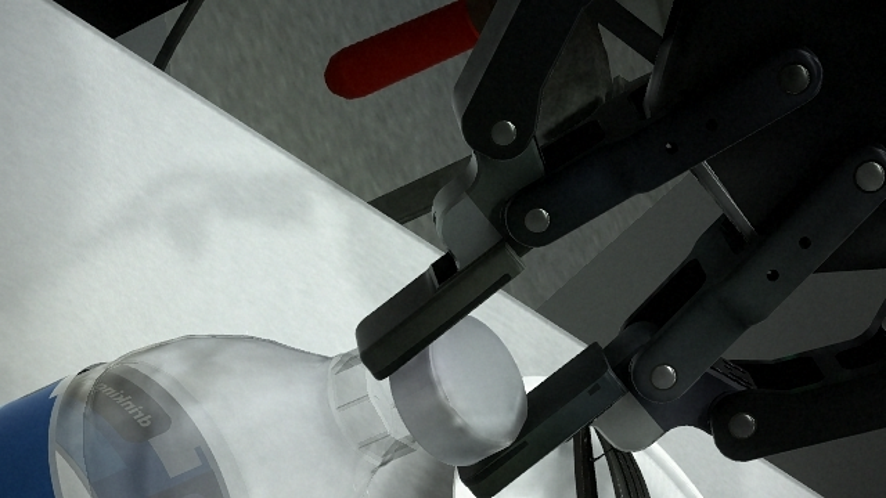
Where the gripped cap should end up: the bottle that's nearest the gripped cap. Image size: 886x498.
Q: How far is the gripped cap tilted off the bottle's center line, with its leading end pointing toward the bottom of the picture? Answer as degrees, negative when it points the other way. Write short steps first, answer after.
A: Leading end at (437, 400)
10 mm back along its center line: (473, 381)
If it were straight, that would be at (477, 383)
The difference has a component of 3.3 px toward the top of the picture
At about 4.97 px/mm, that's 3.3 / 4.97 = 0.7 mm
Its rear end leans asin(0.7 / 10) = 4° that way, so its leading end points toward the bottom of the picture
Answer: 4
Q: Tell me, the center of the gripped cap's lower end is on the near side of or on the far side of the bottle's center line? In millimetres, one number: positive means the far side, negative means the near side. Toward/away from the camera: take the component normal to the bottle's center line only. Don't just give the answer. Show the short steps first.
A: Leading end at (437, 400), bottle at (397, 394)
Gap along the axis ≈ 7.5 mm
Pushed straight on, it lands at (407, 413)
Its miss has a component of 0.9 px to the far side
Scale that way ≈ 2.26 px/mm
Offset = 0.9 / 2.26 = 0.4 mm
Answer: 0.4
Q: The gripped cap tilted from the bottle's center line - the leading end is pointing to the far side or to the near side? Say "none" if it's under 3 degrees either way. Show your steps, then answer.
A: If it were straight, the gripped cap would be seen about 63° from end-on
It's seen about 55° from end-on
Its rear end leans 63 - 55 = 8° to the near side, so its leading end points to the far side
Answer: Far side
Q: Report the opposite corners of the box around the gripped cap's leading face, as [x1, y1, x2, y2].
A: [386, 333, 486, 468]
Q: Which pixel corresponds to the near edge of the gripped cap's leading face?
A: (398, 418)
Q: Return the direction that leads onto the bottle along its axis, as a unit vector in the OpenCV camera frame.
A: [-0.82, 0.37, 0.43]
